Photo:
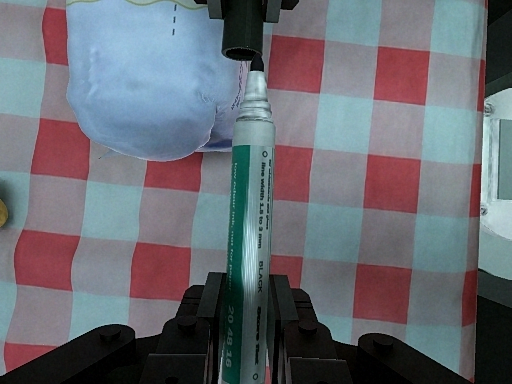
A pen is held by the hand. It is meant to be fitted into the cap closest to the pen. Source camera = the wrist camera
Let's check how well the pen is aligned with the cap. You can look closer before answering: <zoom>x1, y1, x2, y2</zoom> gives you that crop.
<zoom>200, 10, 320, 130</zoom>
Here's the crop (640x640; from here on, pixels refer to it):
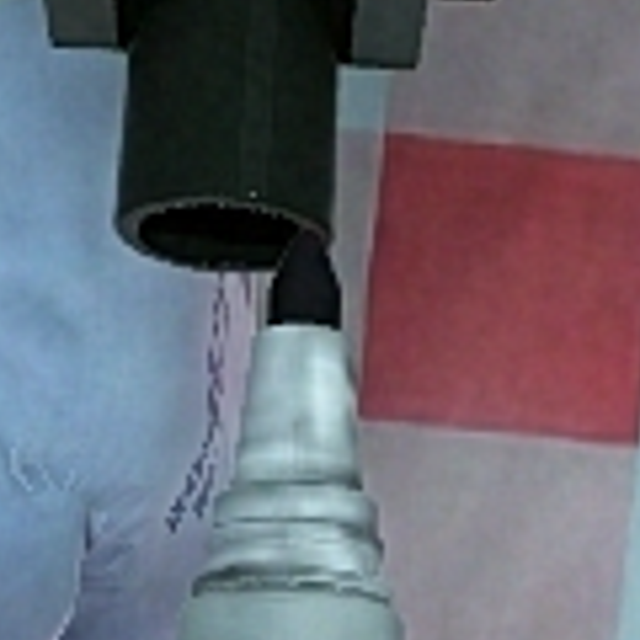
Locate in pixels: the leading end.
x=307, y=232
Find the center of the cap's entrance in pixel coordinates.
x=224, y=237
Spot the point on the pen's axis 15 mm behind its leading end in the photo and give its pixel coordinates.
x=298, y=445
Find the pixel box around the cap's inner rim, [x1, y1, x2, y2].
[137, 205, 310, 266]
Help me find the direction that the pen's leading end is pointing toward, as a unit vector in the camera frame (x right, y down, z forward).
[0.04, -1.00, 0.04]
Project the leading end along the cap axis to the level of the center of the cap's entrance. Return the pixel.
x=309, y=197
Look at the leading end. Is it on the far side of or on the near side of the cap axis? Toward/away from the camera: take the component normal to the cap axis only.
near side
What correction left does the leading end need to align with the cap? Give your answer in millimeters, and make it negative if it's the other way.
+6.0
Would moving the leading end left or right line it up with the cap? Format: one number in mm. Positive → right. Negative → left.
-6.0
